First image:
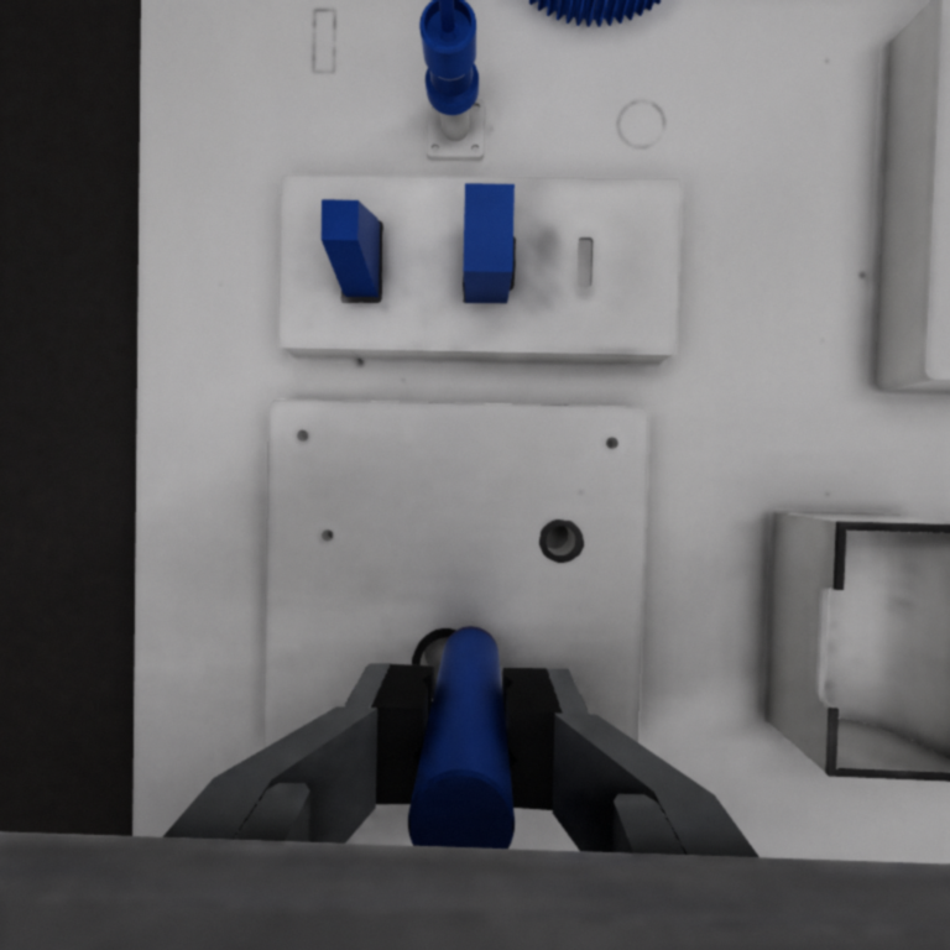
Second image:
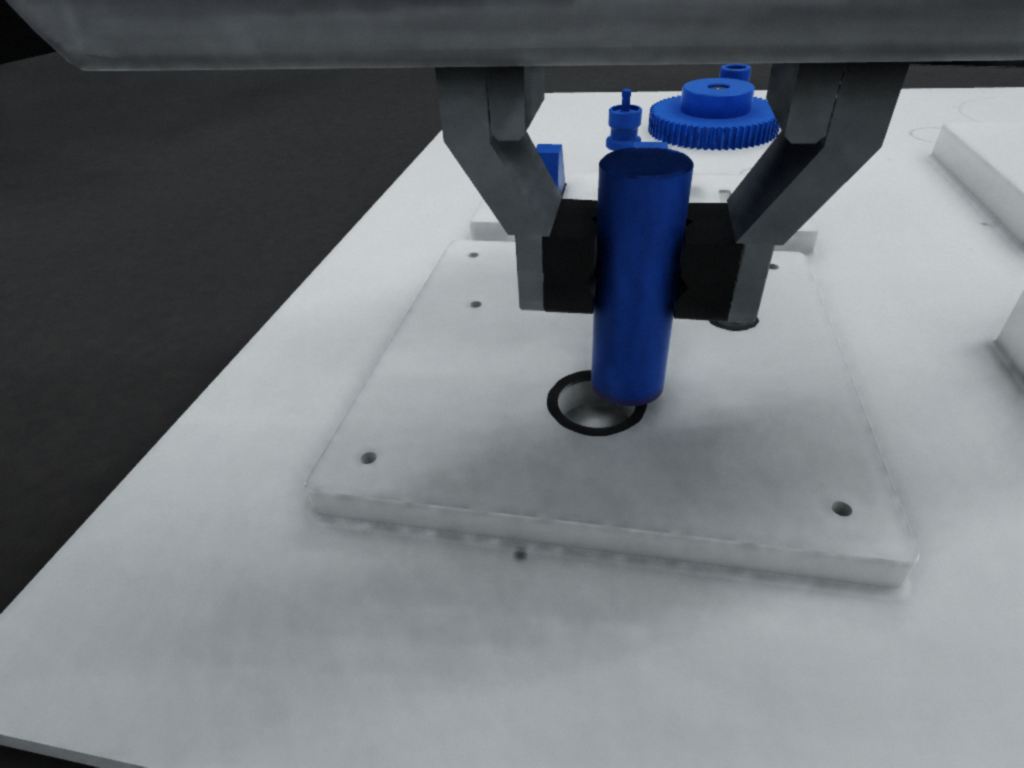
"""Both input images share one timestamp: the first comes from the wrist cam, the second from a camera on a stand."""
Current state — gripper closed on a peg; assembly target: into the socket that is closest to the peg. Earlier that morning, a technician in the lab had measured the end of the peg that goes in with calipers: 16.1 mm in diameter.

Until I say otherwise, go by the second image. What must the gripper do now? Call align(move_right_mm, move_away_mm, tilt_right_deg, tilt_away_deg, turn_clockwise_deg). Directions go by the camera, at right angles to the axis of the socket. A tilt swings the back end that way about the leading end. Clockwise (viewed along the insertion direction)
align(-6.5, -4.6, 0, -1, 0)
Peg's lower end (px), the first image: (470, 653)
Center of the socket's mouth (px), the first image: (449, 665)
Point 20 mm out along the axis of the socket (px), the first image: (441, 712)
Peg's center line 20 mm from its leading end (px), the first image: (468, 696)
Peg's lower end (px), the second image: (626, 384)
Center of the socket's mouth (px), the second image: (596, 401)
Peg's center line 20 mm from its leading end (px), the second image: (633, 308)
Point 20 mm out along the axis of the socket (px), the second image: (599, 326)
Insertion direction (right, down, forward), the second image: [0.06, 0.78, 0.63]
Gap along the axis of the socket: 1.5 mm
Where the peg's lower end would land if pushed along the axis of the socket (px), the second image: (626, 389)
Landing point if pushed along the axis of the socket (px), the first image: (471, 650)
